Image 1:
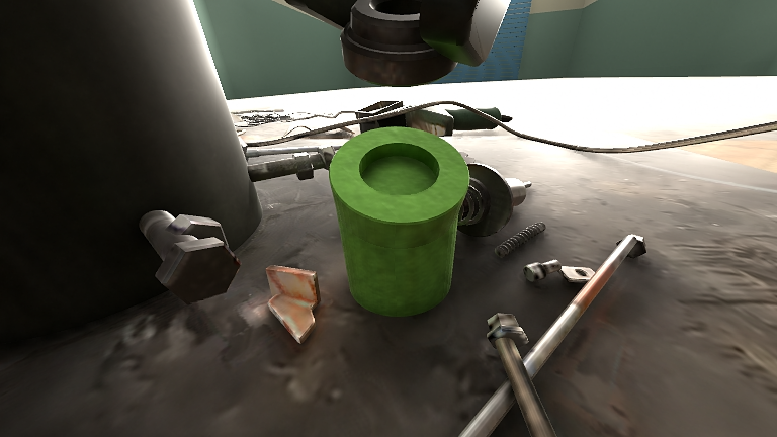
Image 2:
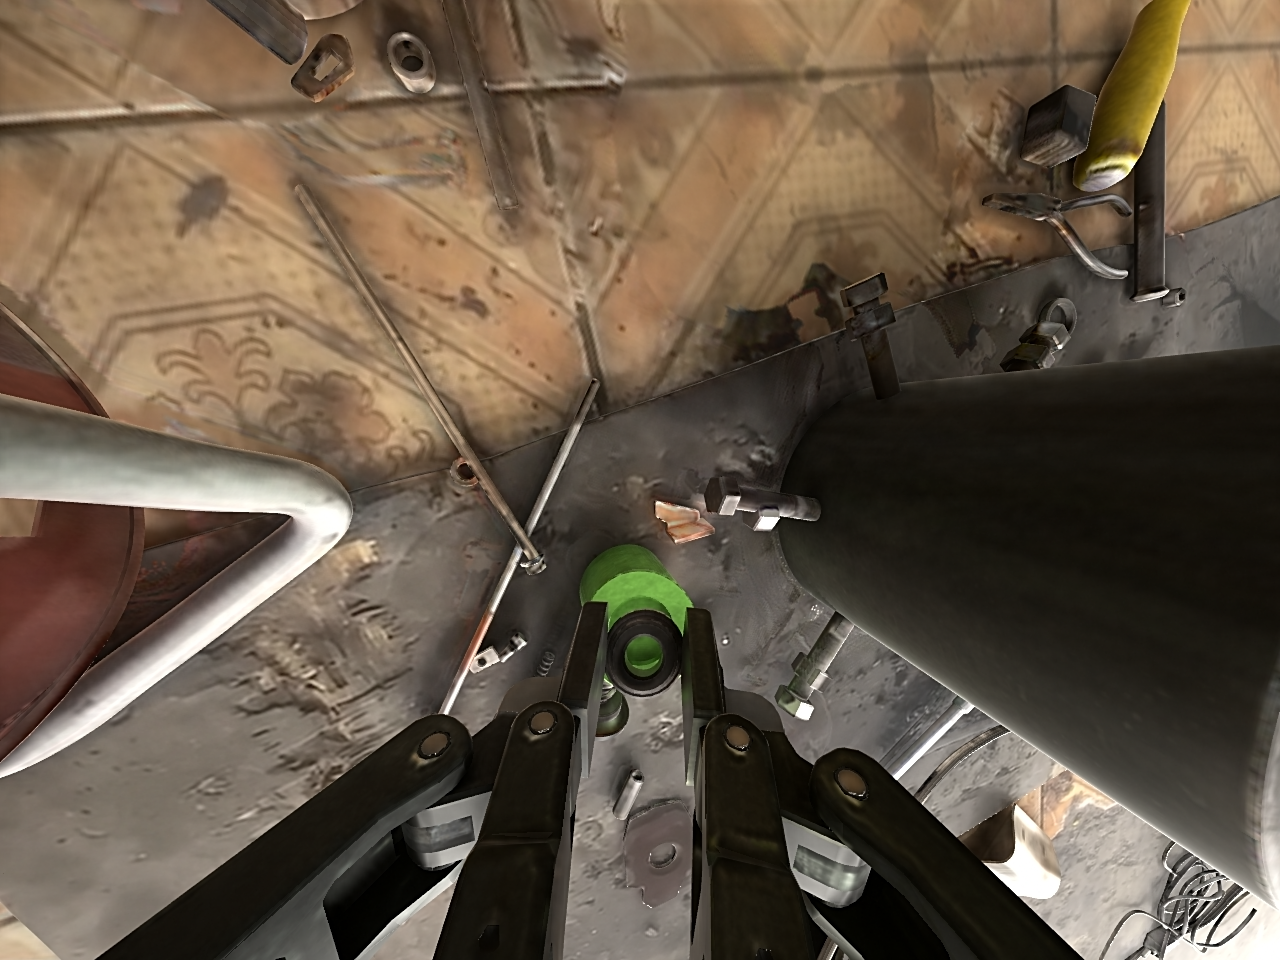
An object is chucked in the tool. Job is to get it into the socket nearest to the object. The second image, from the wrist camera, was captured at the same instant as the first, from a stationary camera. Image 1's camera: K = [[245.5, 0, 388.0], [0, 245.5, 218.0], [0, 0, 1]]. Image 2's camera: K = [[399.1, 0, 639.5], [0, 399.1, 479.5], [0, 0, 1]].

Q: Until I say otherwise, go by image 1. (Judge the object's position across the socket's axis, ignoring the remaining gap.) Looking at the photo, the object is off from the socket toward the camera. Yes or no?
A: No

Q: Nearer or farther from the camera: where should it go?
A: nearer

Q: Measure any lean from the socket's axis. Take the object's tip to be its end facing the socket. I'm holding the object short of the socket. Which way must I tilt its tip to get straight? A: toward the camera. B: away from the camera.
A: A

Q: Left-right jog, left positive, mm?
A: -2 mm

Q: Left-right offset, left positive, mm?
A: 2 mm
